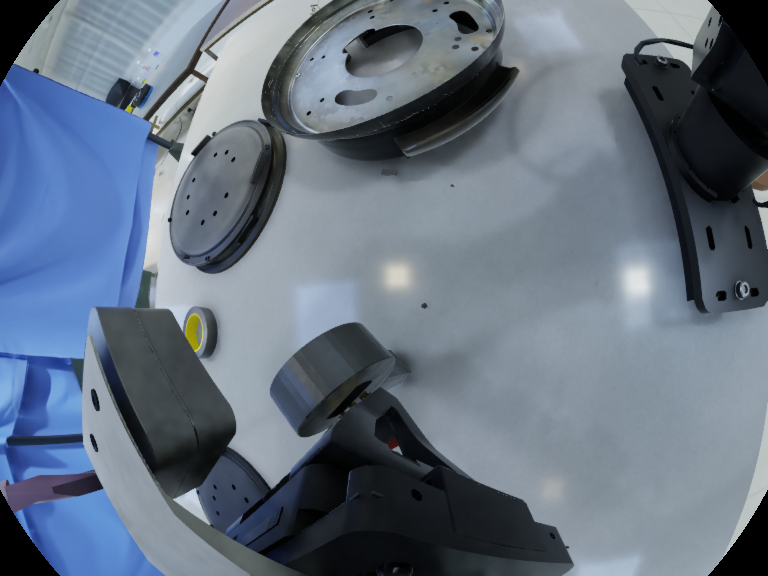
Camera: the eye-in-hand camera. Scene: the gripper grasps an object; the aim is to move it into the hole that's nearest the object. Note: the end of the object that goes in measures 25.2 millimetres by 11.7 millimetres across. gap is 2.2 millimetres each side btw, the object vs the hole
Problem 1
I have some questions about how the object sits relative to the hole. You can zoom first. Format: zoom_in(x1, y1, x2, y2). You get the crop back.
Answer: zoom_in(310, 360, 420, 470)
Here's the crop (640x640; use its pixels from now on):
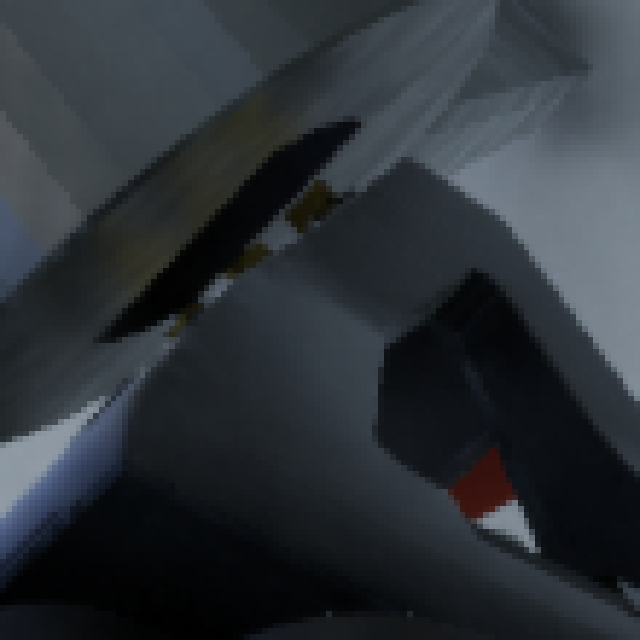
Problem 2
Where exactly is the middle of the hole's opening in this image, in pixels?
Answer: (229, 235)
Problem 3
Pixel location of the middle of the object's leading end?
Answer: (240, 258)
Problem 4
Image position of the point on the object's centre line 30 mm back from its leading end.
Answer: (483, 498)
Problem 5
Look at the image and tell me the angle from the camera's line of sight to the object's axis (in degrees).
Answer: 84°
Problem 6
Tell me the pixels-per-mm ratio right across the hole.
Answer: 11.5
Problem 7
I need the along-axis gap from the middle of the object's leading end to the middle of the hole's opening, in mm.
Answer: 1.3 mm
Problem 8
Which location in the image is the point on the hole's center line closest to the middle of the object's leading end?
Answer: (238, 246)
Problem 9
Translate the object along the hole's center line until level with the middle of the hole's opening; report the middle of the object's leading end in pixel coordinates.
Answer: (231, 247)
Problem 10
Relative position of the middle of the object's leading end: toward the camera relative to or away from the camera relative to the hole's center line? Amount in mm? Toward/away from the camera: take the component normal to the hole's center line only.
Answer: Can't tell exactly from this view: probably between 1.0 mm away and 11.0 mm away. A closer look or another angle would help.
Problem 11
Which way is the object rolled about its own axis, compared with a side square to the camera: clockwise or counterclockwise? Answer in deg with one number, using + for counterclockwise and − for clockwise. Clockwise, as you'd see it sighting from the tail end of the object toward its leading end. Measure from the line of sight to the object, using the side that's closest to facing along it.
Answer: 22
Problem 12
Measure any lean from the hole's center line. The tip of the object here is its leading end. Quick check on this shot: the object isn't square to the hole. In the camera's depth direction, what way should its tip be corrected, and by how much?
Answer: Away from the camera, 5°
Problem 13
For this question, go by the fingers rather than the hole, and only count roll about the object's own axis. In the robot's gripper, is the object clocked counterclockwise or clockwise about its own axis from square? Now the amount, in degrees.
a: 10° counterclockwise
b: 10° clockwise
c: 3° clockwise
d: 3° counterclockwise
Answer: b
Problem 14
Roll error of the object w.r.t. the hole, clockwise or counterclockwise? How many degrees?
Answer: Clockwise, 9°
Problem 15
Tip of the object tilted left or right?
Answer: Left
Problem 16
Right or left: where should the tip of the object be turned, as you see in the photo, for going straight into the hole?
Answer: right
